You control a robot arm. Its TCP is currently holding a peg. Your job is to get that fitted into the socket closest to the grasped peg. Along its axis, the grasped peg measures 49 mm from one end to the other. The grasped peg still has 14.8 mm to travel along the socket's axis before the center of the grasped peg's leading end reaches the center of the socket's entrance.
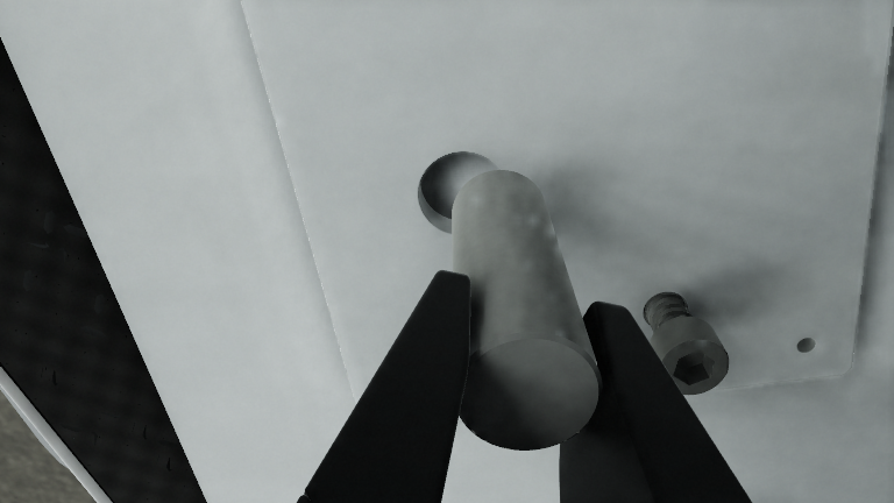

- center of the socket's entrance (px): (463,195)
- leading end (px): (498,213)
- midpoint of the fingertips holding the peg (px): (507,310)
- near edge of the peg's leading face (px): (496,168)
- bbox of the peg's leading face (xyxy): [451, 168, 545, 255]
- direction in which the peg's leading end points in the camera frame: [0.00, -0.45, 0.89]
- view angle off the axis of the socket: 23°
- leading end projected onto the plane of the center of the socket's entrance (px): (495,181)
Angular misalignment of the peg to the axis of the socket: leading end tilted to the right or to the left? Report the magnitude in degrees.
left, 1°
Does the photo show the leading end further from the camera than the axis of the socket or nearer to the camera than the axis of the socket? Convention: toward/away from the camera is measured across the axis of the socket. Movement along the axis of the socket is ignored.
nearer
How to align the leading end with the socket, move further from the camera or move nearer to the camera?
further
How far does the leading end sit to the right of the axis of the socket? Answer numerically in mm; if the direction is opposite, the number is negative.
+6.3
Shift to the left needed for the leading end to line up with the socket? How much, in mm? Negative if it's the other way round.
+6.3
